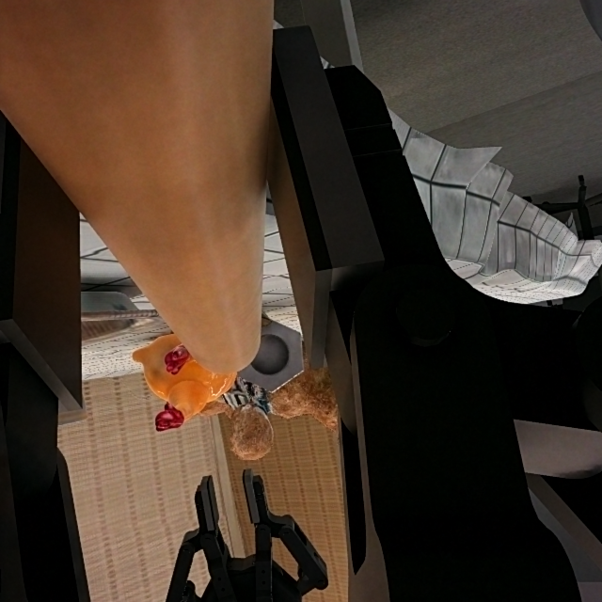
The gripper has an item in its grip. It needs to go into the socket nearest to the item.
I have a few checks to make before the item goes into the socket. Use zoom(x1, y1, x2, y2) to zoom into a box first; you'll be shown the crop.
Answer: zoom(140, 260, 340, 460)
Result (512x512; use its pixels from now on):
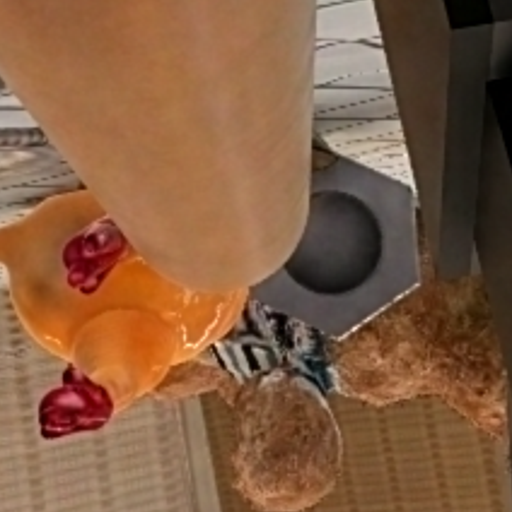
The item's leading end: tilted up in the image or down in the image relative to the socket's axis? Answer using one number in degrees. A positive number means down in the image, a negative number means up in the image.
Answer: 6
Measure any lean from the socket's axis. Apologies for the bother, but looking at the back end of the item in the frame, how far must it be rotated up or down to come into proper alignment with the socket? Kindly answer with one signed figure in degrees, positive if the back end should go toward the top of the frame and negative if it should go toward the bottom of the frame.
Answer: -6°
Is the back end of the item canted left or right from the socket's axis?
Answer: Right
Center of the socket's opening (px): [330, 242]
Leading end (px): [216, 202]
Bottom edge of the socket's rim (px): [329, 294]
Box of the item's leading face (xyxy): [124, 112, 308, 293]
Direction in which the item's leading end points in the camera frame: [-0.07, 0.21, 0.98]
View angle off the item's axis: 9°
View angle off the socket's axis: 4°
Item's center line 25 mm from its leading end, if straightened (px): [190, 193]
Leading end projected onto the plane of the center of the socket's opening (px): [330, 241]
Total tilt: 8°
